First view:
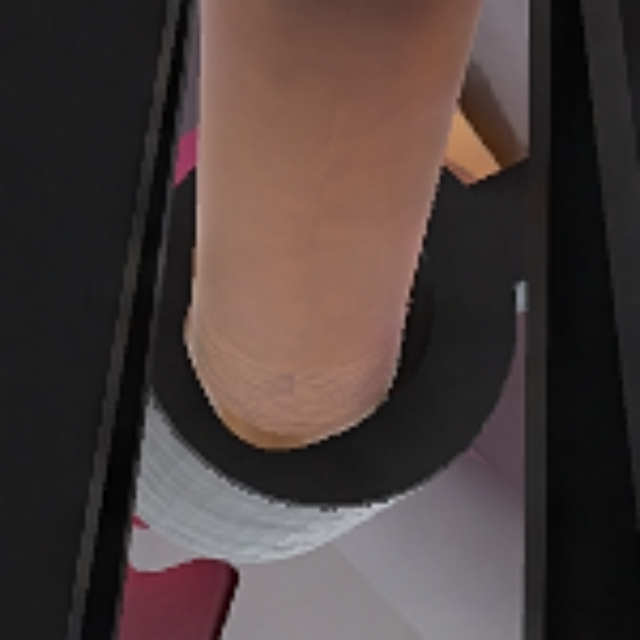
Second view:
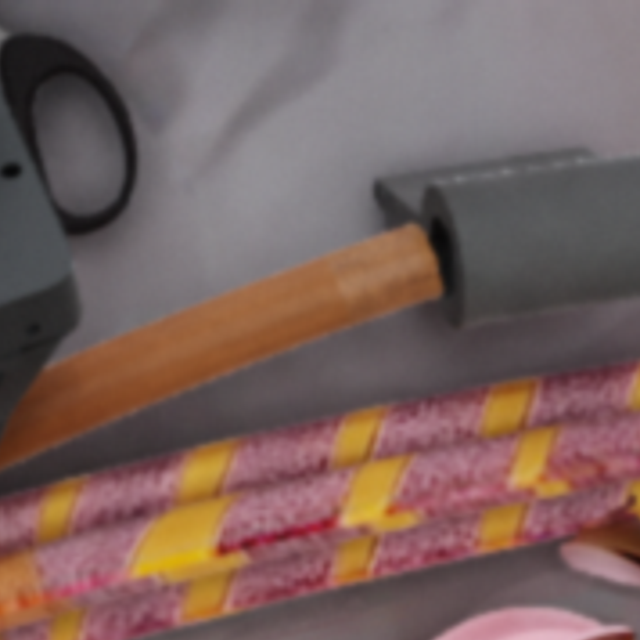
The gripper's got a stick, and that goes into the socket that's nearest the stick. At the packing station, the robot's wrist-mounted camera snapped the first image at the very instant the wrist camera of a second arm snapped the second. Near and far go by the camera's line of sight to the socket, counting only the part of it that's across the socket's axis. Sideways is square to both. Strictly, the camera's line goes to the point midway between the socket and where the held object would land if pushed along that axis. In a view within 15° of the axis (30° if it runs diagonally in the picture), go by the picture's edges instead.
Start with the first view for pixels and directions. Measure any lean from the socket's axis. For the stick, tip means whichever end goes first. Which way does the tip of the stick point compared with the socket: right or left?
Right
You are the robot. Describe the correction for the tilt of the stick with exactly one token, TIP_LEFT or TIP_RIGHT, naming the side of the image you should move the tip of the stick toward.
TIP_LEFT
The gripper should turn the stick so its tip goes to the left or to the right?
So the tip goes to the left.
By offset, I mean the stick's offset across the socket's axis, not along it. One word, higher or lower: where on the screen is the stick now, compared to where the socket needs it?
lower
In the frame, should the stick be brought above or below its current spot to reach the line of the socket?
Above
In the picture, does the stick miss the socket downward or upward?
It misses downward in the picture.
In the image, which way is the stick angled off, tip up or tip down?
Tip down
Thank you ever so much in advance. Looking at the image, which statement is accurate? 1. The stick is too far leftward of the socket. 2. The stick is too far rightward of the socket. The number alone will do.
1
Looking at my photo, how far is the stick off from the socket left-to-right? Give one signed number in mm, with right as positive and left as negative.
-4 mm
